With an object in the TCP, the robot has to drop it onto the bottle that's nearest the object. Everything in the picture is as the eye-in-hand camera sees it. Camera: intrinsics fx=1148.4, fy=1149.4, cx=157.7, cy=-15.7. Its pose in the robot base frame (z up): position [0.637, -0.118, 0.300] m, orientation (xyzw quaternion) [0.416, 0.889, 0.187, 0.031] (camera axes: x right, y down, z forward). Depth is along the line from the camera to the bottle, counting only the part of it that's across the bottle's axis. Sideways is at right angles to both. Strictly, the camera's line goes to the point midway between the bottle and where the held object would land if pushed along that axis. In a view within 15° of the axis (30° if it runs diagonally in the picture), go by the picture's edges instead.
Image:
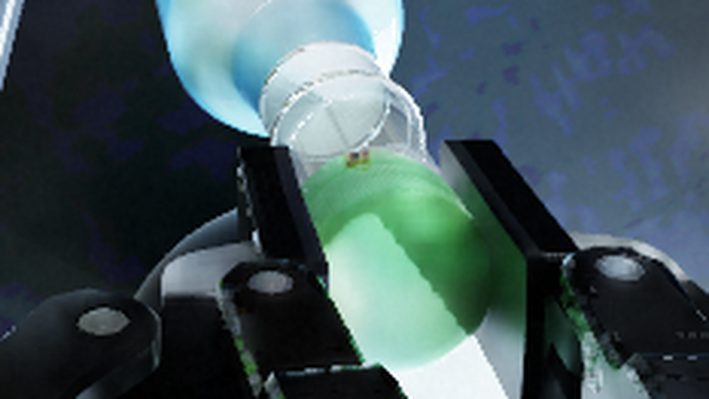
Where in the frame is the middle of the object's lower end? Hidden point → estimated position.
[370, 232]

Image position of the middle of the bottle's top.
[377, 202]

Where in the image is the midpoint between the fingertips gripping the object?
[363, 204]

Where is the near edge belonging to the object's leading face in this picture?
[332, 158]

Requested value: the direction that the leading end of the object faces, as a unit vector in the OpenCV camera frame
[-0.02, -0.15, 0.99]

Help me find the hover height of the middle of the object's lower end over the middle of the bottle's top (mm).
5.6

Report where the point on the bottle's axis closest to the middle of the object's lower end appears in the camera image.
[387, 223]

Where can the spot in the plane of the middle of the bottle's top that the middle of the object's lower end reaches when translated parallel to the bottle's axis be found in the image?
[360, 211]

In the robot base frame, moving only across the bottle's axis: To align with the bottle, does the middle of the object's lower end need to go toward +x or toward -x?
-x

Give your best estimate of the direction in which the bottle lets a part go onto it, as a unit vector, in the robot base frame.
[0.00, 0.00, -1.00]

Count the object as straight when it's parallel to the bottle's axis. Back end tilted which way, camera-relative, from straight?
Toward the camera.

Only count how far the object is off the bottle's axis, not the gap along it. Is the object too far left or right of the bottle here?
left

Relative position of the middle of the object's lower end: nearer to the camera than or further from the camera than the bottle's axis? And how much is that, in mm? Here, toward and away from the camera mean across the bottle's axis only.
0.1 mm further

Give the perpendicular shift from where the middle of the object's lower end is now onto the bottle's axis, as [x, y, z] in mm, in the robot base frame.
[-2.6, 0.9, 0.0]
